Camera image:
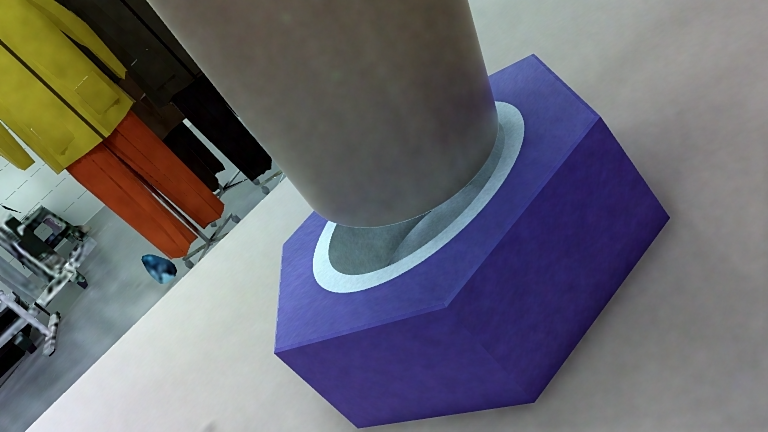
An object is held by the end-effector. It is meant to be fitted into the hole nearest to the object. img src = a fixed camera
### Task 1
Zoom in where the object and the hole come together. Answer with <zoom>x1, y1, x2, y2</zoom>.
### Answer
<zoom>240, 0, 620, 380</zoom>
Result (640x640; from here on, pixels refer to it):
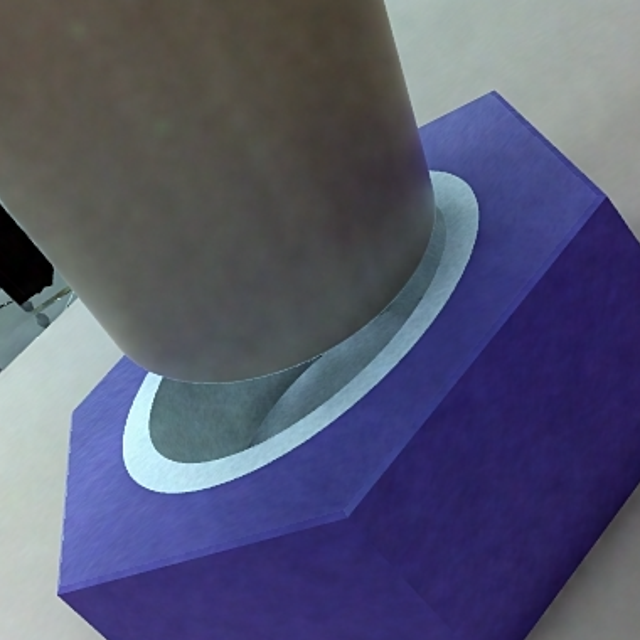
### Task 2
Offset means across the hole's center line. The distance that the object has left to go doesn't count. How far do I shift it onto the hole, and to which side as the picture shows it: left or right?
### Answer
5.1 mm to the left
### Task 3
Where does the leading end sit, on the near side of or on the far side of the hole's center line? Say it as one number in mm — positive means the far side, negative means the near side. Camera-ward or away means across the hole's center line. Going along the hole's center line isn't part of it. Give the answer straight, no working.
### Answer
2.6
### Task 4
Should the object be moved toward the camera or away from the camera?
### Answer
toward the camera
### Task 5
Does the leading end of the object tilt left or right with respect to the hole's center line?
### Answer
Left
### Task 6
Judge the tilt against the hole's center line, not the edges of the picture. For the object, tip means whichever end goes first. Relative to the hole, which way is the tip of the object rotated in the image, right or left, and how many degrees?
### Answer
Left, 11 degrees
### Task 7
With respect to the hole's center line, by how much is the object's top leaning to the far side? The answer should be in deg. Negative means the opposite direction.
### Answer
-18
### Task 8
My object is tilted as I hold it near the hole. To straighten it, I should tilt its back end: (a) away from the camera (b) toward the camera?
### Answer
a
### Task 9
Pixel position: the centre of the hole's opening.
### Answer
(289, 322)
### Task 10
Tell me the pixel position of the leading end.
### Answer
(268, 255)
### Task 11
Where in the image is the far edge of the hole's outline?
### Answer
(248, 272)
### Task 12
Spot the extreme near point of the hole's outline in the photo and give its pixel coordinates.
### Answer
(343, 387)
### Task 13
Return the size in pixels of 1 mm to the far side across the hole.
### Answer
2.1
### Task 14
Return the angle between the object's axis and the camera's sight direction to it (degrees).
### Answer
53°
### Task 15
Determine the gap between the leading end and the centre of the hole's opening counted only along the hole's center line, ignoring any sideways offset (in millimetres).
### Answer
12.3 mm
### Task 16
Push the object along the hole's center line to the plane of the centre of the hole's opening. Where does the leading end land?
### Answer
(306, 300)
